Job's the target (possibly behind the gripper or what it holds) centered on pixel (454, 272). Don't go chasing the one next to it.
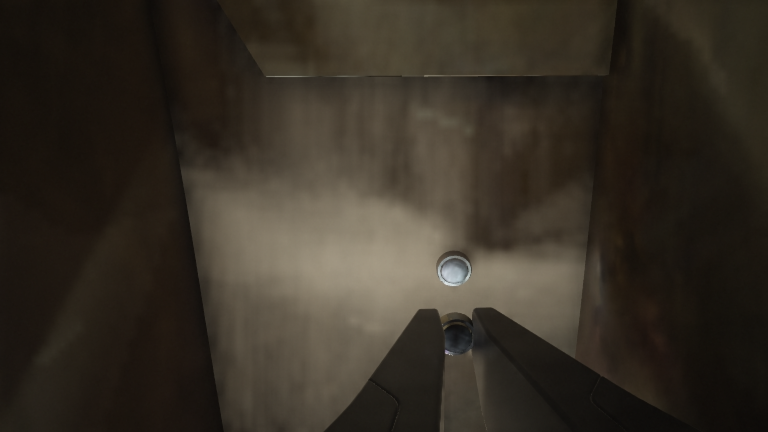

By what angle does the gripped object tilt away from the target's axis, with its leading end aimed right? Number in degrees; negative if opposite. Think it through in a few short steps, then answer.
Leading end at (454, 330)
10 mm back along its center line: (460, 355)
If it were straight, that would be at (459, 358)
The difference has a component of 2.1 px right
At about 5.21 px/mm, that's 2.1 / 5.21 = 0.4 mm
Its back end leans asin(0.4 / 10) = 2° that way, so its leading end points left
=> -2
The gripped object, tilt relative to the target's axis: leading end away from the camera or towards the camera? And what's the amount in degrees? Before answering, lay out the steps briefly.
If it were straight, the gripped object would be seen about 32° from end-on
It's seen about 29° from end-on
Its back end leans 32 - 29 = 3° towards the camera, so its leading end points away from the camera
=> away, 3°
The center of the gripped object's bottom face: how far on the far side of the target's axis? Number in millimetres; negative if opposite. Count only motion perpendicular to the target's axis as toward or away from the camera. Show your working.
Leading end at (454, 330), target at (454, 272)
Gap along the axis ≈ 20.5 mm
Pushed straight on, it lands at (446, 286)
Its miss has a component of 12.4 px away from the camera
Scale that way ≈ 3.65 px/mm
Offset = 12.4 / 3.65 = 3.4 mm
=> 3.4
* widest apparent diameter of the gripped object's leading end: 42 px
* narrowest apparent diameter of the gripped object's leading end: 37 px
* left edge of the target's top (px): (437, 275)
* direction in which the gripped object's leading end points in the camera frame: [0.01, -0.26, 0.97]
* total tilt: 4°
